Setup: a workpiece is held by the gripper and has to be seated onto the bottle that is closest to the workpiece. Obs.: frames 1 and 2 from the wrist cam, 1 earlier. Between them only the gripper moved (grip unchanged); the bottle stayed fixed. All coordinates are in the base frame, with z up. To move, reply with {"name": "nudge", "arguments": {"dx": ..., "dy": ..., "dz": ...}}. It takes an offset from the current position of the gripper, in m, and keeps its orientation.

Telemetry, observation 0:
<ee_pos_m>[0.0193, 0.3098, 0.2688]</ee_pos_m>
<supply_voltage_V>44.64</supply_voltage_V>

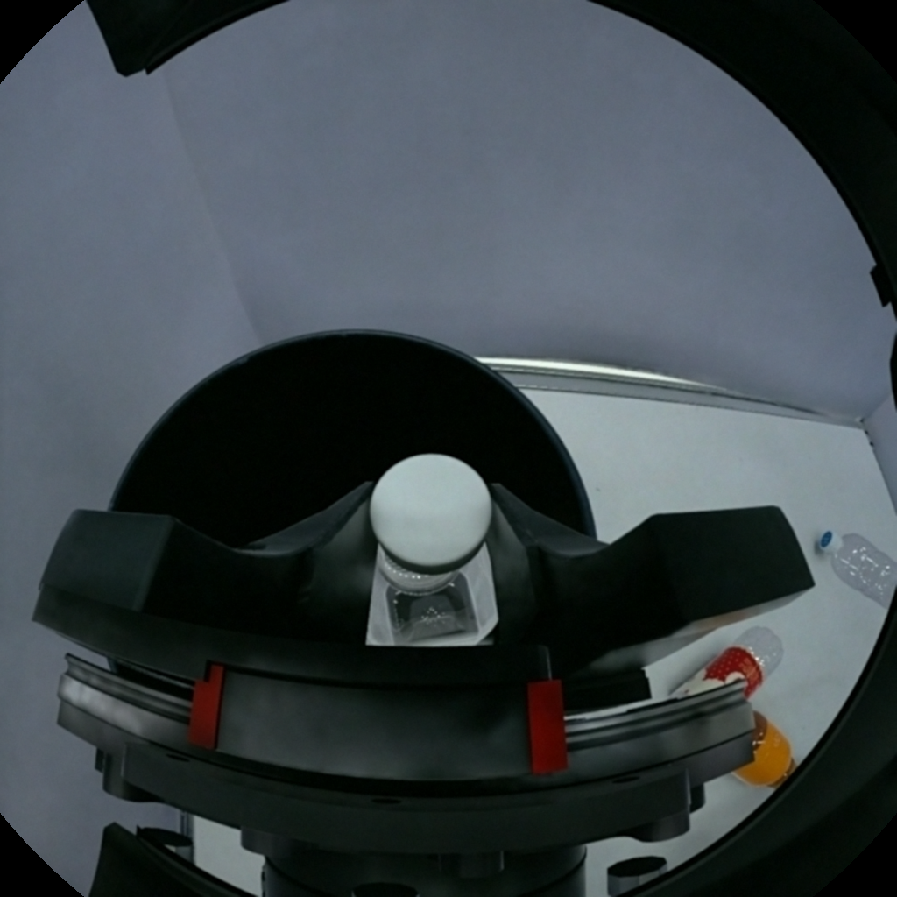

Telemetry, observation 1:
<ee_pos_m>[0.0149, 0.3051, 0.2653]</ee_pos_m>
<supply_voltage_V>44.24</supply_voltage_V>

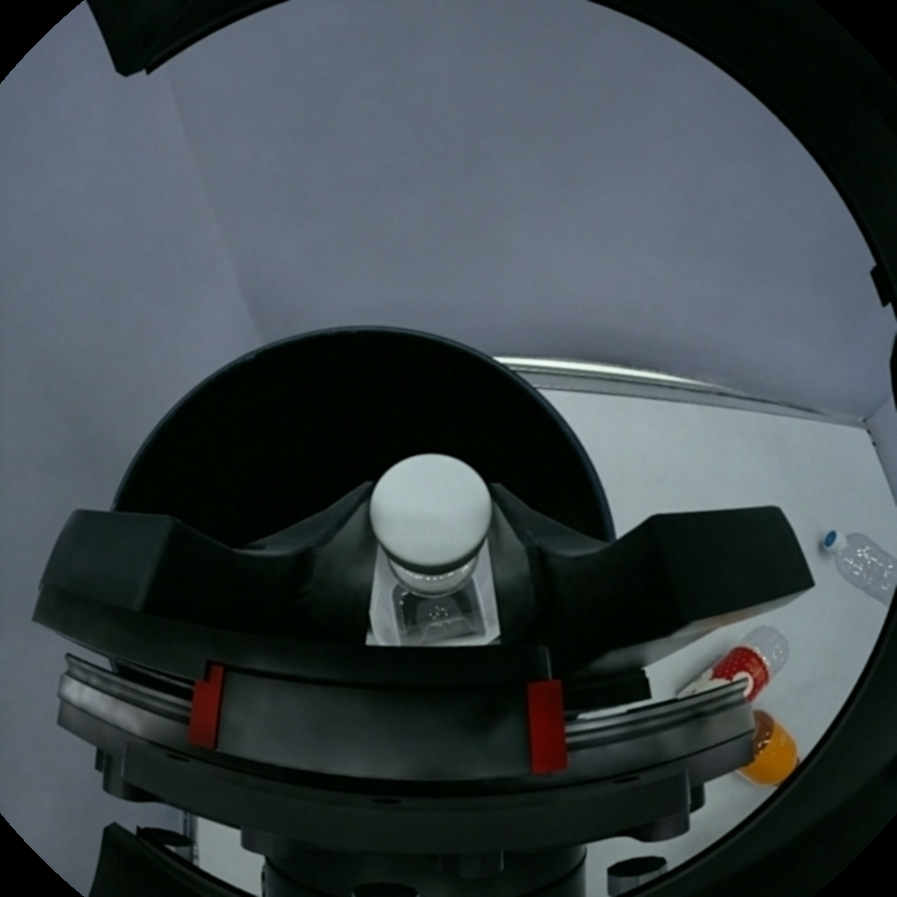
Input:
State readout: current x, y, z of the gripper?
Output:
[0.0149, 0.3051, 0.2653]
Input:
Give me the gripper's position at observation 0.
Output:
[0.0193, 0.3098, 0.2688]
